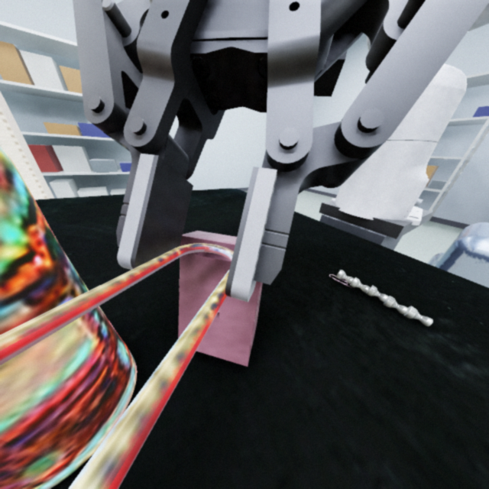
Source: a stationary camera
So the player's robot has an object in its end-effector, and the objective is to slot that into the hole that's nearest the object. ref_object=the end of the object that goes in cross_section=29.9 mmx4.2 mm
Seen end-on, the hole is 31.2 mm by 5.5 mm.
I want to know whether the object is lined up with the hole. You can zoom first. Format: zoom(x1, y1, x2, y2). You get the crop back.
zoom(50, 180, 290, 420)
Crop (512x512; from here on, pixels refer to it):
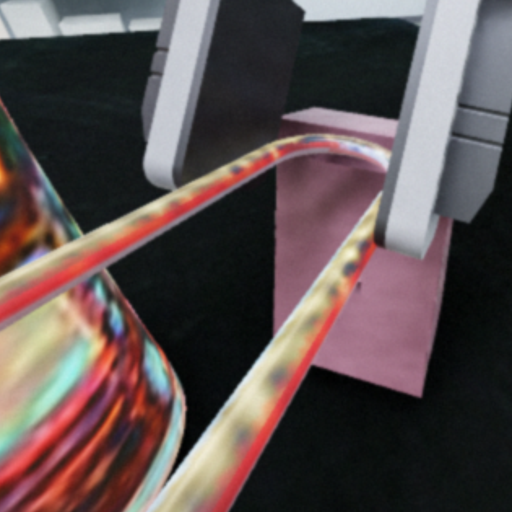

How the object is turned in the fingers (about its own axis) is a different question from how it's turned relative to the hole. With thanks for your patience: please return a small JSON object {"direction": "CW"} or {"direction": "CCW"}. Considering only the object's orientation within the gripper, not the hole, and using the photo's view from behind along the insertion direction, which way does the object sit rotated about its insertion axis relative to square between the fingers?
{"direction": "CW"}

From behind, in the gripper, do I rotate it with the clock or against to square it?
against

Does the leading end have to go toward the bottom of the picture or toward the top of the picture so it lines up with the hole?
down

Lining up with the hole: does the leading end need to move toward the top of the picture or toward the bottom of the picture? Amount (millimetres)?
down, 4.8 mm

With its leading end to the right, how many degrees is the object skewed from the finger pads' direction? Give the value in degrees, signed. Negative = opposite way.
-2
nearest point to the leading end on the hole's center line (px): (357, 164)
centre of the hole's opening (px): (365, 159)
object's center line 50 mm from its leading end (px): (167, 322)

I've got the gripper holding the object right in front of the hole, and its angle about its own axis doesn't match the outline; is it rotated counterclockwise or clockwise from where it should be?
It's rotated 4° clockwise from where it should be.

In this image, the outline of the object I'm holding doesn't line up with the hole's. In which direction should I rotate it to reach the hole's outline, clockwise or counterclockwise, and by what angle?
Counterclockwise, 4°.
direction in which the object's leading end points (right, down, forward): [0.21, -0.30, 0.93]
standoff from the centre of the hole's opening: 5.0 mm
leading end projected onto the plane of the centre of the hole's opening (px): (367, 140)
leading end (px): (360, 144)

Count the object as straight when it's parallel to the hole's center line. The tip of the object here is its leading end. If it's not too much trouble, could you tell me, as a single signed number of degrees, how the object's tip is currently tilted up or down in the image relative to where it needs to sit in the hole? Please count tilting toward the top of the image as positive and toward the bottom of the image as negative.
+6°

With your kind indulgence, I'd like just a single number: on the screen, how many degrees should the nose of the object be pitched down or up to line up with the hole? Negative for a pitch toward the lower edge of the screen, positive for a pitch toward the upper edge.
-6°
